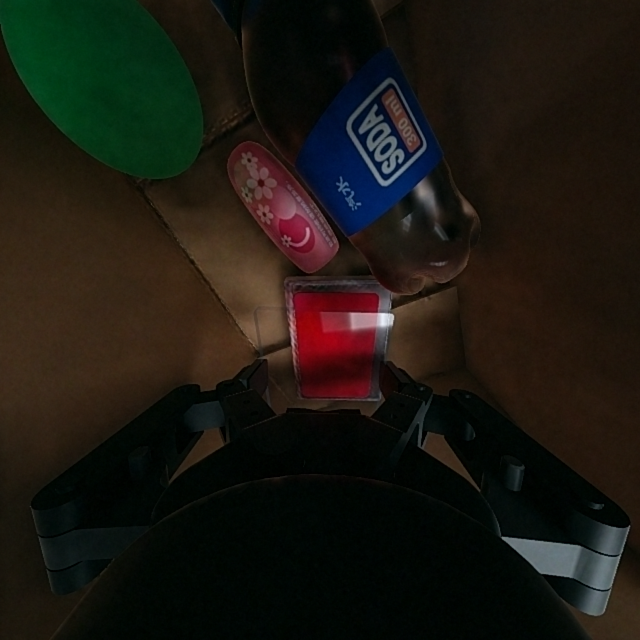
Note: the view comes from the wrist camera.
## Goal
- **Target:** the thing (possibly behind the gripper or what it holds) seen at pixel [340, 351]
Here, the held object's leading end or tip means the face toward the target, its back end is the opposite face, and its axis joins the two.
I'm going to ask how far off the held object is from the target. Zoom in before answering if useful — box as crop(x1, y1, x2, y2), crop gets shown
crop(190, 230, 460, 500)
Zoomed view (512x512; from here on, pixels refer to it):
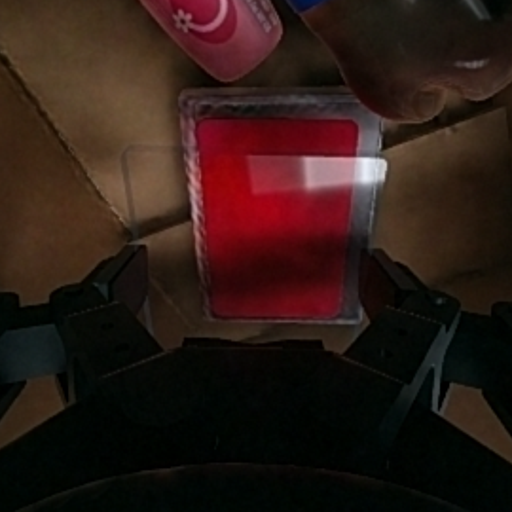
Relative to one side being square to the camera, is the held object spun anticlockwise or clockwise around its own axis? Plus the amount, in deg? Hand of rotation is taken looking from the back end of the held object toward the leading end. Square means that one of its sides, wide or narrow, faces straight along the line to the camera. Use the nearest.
clockwise, 1°
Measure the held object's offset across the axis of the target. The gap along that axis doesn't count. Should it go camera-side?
Yes.
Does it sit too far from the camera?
Yes.
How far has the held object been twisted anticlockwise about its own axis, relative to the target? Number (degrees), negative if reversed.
-2
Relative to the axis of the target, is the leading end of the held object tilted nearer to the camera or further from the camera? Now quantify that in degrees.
0°
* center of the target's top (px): [284, 230]
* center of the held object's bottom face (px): [255, 296]
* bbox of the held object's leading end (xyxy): [124, 144, 392, 398]
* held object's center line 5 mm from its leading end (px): [255, 305]
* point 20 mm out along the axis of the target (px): [287, 259]
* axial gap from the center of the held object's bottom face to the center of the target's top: 34 mm
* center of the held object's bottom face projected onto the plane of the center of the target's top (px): [255, 241]
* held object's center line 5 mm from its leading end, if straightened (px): [254, 306]
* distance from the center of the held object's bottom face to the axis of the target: 15 mm
